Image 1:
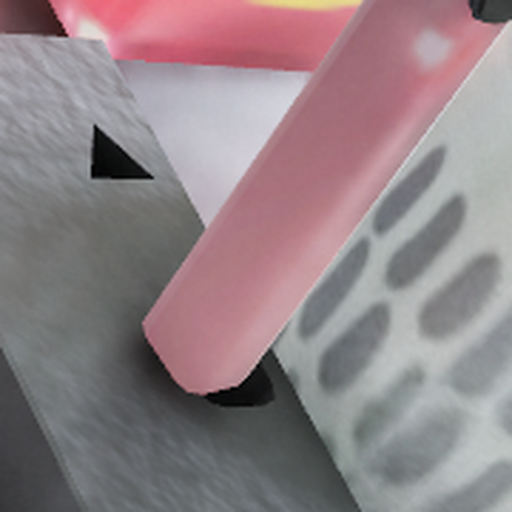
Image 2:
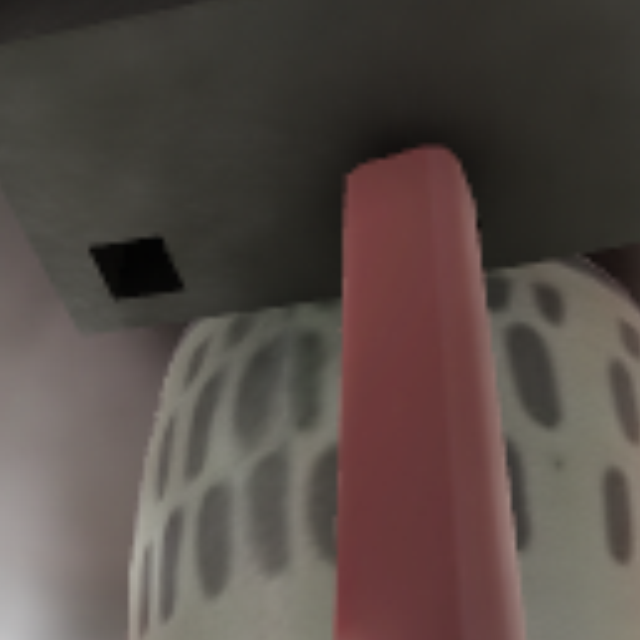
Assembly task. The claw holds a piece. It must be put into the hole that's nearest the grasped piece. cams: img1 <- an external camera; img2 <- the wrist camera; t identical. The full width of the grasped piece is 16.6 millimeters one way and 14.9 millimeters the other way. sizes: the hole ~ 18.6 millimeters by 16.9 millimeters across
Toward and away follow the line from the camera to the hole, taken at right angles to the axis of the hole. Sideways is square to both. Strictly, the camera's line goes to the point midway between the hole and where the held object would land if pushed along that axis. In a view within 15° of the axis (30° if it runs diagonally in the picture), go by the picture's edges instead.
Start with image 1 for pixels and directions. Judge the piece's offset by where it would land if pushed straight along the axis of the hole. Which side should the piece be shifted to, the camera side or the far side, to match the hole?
The far side, 5.6 mm.

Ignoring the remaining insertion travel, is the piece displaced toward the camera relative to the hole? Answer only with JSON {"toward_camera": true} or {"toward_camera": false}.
{"toward_camera": true}

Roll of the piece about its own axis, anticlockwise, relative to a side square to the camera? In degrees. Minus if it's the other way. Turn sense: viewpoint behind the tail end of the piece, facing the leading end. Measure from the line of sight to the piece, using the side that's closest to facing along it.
-30.1

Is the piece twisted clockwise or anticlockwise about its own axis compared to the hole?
Anticlockwise

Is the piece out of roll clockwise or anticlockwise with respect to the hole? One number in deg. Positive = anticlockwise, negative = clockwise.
6.1

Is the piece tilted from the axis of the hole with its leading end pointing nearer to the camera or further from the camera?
Further

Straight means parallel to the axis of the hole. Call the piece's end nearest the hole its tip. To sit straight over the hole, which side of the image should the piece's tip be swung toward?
Left

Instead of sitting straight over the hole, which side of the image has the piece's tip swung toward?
Right

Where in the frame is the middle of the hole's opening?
(221, 360)

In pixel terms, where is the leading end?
(194, 350)

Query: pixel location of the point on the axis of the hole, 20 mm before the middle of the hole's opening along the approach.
(287, 285)

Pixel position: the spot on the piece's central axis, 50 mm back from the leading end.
(339, 147)

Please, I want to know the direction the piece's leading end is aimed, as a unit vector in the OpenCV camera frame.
[-0.40, 0.61, 0.68]

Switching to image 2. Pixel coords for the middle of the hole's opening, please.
(413, 222)

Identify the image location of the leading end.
(409, 197)

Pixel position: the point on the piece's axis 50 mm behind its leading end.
(422, 460)

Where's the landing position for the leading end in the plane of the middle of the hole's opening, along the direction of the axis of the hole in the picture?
(409, 186)

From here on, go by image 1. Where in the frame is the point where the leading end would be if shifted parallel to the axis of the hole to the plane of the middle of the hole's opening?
(187, 358)
